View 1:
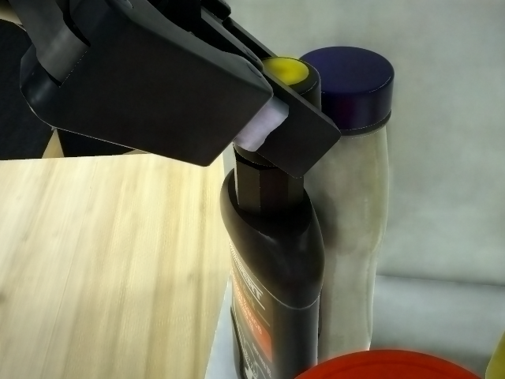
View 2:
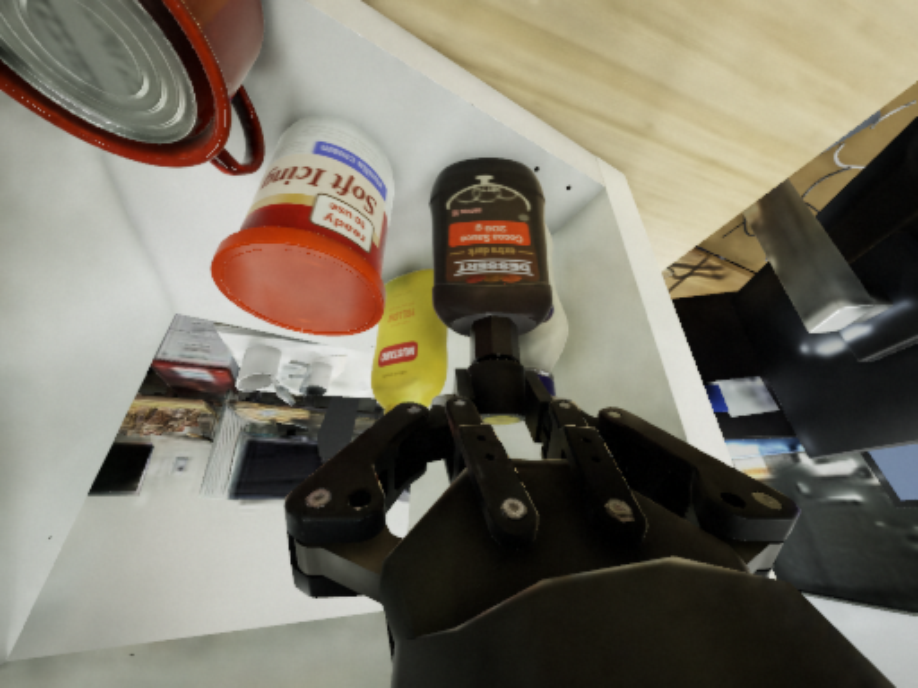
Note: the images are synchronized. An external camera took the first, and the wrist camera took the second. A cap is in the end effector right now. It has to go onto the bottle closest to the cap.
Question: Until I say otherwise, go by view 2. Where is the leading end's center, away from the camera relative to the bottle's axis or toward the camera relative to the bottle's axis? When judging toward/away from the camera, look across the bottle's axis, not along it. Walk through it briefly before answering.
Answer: View 2: leading end at (494, 371), bottle at (495, 364)
View 1: leading end at (277, 140), bottle at (268, 148)
Let g be the gap along the axis, d the offset away from view 2's camera, and s the offset to the right in view 2
s ≈ -0.4 mm
In view 2 it looks 3.7 mm out along the axis: 0.92 g + 0.4 d = 3.7
In view 1 it looks 3.4 mm across the axis (right is positive): 0.89 d - 0.45 s = 3.4
Solving: g = 2.4 mm, d = 3.6 mm
Final answer: away
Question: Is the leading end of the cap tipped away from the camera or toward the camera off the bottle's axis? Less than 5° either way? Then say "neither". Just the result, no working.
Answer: neither
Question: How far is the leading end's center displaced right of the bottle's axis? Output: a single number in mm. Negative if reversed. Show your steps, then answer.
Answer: Leading end at (494, 371), bottle at (495, 364)
Gap along the axis ≈ 2.4 mm
Pushed straight on, it lands at (494, 366)
Its miss has a component of 0.7 px left
Scale that way ≈ 1.88 px/mm
Offset = 0.7 / 1.88 = 0.4 mm
Final answer: -0.4
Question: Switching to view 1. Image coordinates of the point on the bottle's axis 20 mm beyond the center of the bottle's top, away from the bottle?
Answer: (267, 100)
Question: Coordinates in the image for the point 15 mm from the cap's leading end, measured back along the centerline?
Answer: (277, 104)
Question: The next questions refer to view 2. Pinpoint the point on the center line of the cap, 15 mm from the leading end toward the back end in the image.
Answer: (496, 398)
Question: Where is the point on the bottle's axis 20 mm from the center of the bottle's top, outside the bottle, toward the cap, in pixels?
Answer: (497, 400)
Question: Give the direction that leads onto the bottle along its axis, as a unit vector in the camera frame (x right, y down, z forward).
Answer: [0.00, -0.89, 0.46]
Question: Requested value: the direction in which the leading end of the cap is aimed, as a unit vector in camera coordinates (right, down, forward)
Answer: [0.00, -0.90, 0.44]
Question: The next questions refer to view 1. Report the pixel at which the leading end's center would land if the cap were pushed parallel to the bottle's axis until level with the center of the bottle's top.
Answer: (277, 145)
